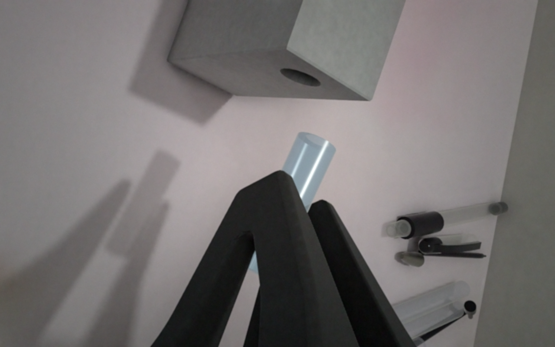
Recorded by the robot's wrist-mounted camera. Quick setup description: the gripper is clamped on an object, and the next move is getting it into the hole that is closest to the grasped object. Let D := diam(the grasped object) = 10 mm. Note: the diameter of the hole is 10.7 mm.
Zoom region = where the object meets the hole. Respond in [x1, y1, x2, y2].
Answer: [240, 30, 430, 220]
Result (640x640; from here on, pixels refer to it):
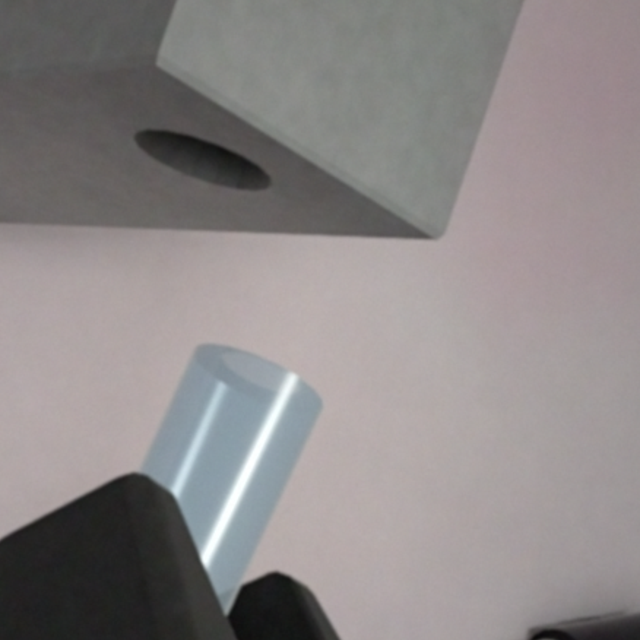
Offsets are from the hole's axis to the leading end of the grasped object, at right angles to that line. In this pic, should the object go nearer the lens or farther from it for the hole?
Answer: Farther
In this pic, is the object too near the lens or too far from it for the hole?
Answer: Too near
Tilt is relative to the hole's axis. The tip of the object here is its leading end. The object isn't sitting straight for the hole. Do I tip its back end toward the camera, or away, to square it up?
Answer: Away
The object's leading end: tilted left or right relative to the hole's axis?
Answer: Right
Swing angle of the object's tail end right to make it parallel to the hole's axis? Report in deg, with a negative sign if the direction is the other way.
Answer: 5.9
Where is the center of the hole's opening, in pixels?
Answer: (202, 160)
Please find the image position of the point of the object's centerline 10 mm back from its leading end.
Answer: (202, 499)
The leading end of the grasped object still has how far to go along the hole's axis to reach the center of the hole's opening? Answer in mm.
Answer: 13.6 mm
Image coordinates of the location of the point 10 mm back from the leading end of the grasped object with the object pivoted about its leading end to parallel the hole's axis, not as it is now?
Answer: (214, 507)
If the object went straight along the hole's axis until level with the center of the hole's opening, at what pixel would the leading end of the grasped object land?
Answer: (323, 192)
